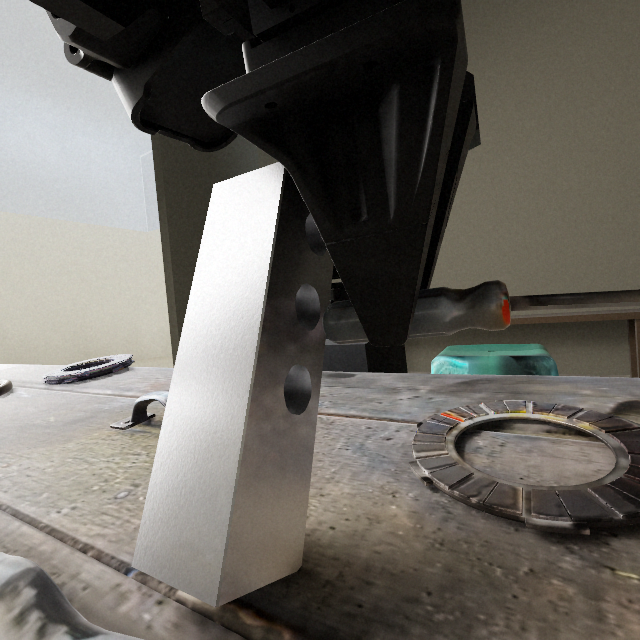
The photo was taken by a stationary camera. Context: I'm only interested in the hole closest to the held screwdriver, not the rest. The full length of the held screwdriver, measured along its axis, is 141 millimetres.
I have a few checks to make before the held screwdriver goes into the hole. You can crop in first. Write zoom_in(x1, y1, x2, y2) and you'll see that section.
zoom_in(240, 200, 490, 450)
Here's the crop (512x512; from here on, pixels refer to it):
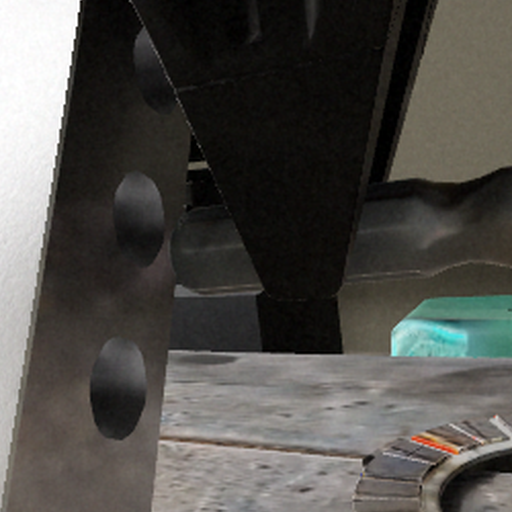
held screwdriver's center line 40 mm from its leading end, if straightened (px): (418, 239)

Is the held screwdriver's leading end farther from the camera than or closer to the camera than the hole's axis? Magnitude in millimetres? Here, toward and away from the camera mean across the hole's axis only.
farther, 7.2 mm

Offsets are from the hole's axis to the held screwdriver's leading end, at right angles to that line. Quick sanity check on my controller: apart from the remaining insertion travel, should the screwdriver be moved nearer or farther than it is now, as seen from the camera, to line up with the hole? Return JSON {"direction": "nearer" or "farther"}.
{"direction": "nearer"}

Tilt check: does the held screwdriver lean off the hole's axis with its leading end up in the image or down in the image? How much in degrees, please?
down, 1 degree
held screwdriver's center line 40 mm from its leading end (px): (423, 233)
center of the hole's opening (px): (140, 219)
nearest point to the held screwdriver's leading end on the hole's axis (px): (154, 218)
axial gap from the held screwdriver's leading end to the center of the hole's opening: 2.7 mm
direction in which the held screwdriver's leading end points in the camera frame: [-0.90, 0.08, 0.43]
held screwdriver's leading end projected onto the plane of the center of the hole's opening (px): (165, 253)
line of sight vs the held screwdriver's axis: 65 degrees

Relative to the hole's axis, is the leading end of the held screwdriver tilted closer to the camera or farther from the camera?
closer

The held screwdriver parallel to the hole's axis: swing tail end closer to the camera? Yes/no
yes
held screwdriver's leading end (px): (178, 252)
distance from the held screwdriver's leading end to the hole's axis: 9.4 mm
